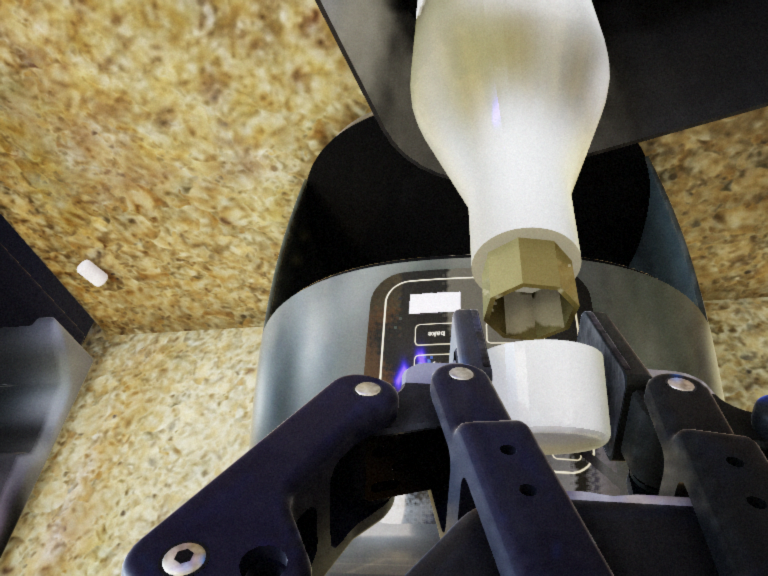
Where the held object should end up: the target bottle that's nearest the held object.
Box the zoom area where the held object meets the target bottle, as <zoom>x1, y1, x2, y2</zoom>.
<zoom>410, 200, 700, 490</zoom>
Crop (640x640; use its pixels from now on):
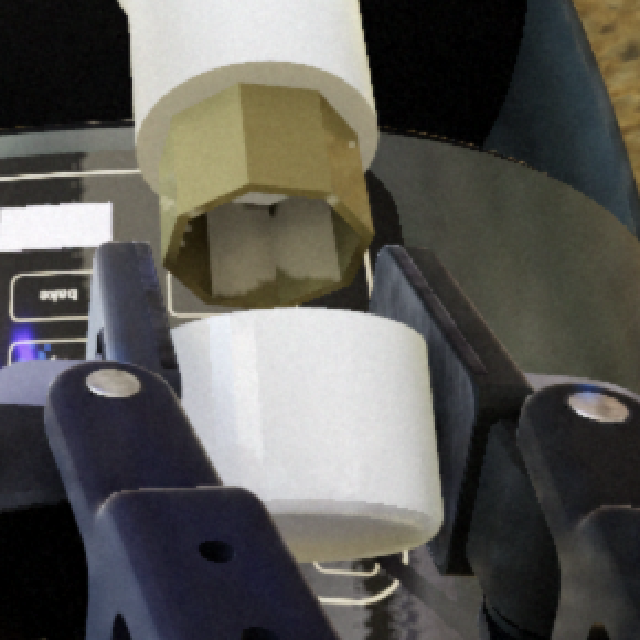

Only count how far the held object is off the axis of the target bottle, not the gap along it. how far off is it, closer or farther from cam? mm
closer, 3 mm

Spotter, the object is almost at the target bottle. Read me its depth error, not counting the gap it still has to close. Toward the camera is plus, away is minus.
+3 mm
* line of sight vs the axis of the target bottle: 51 degrees
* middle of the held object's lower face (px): (280, 357)

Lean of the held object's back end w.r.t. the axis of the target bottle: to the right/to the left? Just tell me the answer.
left
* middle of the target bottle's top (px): (266, 250)
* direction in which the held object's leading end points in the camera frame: [0.04, -0.90, 0.43]

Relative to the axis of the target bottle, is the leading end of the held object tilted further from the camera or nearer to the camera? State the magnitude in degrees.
15 degrees nearer

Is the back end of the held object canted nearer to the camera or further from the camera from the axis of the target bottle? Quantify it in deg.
15 degrees further
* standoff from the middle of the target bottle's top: 17 mm
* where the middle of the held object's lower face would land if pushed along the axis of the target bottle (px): (267, 235)
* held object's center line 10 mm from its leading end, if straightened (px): (288, 435)
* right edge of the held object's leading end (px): (426, 350)
